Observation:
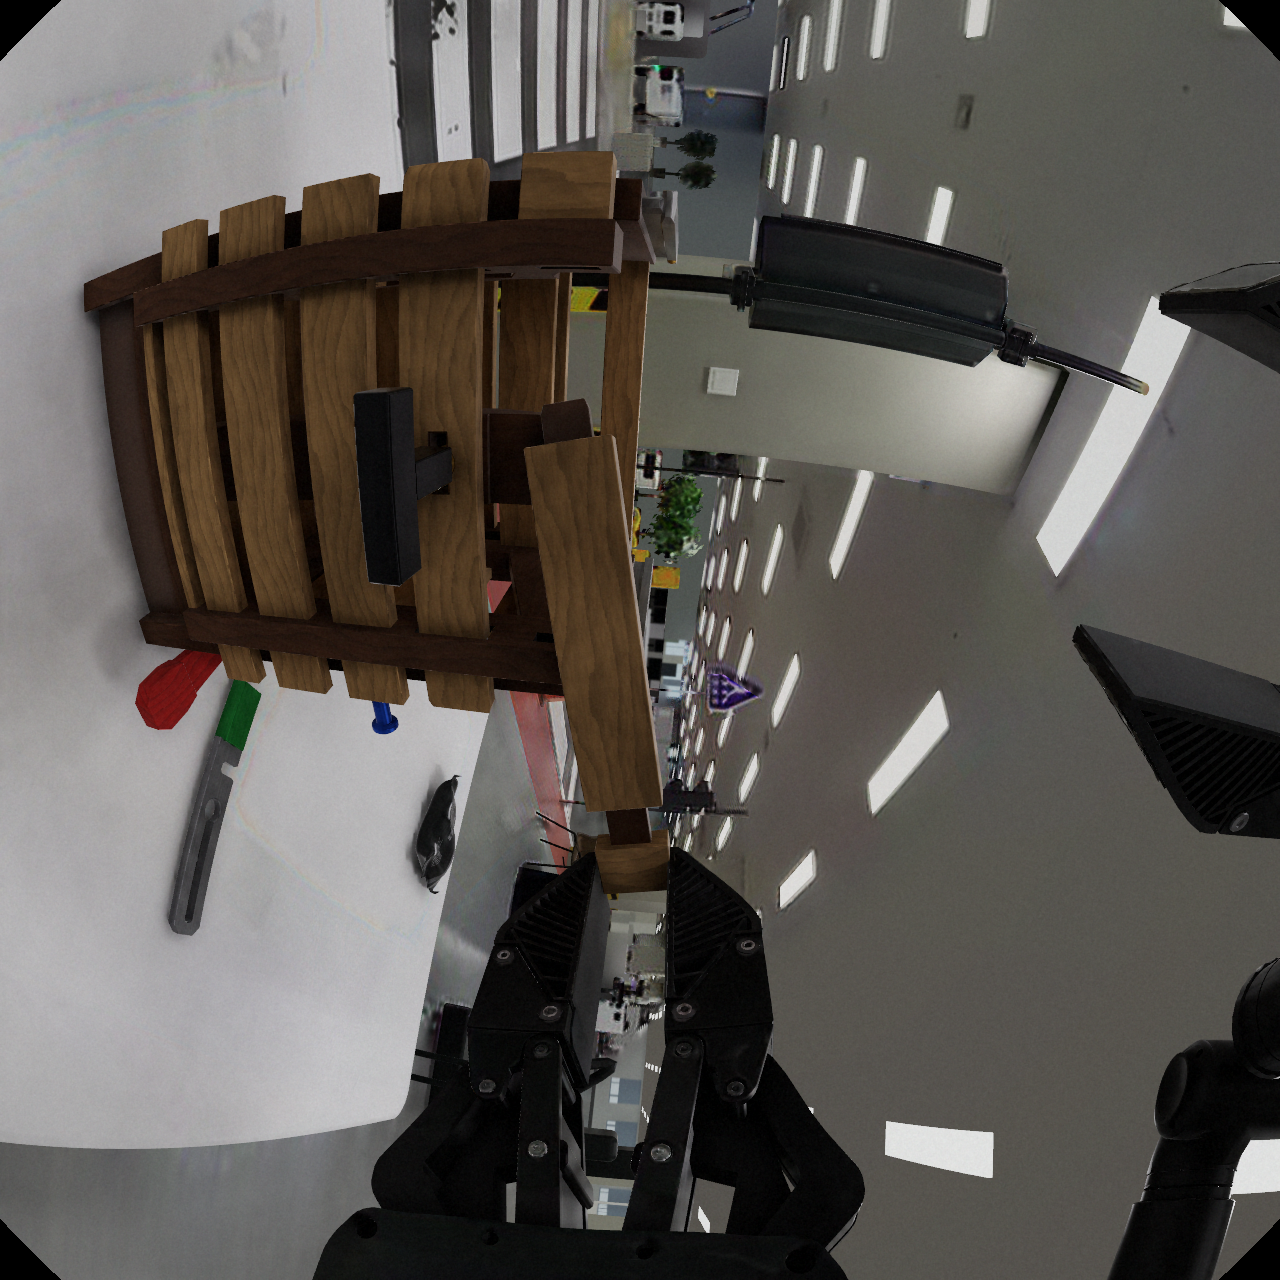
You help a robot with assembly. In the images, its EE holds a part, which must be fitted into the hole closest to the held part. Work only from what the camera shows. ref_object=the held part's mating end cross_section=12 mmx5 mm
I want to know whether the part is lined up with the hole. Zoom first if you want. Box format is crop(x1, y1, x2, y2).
crop(400, 130, 850, 580)
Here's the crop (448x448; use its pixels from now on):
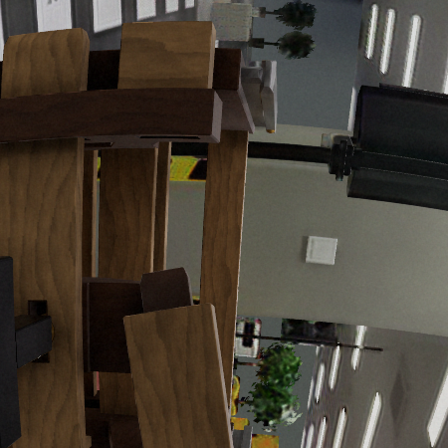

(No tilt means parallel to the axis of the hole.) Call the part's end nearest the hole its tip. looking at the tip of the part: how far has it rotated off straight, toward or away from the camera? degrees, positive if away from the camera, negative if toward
+15°

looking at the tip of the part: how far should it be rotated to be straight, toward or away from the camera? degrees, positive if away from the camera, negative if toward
-15°

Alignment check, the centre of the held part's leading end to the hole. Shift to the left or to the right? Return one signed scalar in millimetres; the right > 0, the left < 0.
-1

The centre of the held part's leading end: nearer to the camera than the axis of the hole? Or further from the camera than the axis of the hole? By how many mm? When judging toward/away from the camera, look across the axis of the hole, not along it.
Hard to tell from this view: somewhere between 12 mm nearer and 0 mm. A closer look or another angle would help.

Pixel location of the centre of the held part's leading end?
(163, 270)

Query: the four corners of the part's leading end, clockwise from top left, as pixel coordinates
(139, 273), (184, 266), (187, 268), (143, 275)

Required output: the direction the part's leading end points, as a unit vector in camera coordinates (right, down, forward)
[-0.13, -0.95, -0.27]

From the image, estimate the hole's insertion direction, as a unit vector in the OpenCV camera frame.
[0.07, -0.87, -0.50]

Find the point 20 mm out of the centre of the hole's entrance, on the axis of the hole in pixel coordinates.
(163, 213)

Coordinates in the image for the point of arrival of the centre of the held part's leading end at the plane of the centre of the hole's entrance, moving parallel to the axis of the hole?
(170, 135)

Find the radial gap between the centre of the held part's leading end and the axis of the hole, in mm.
5 mm
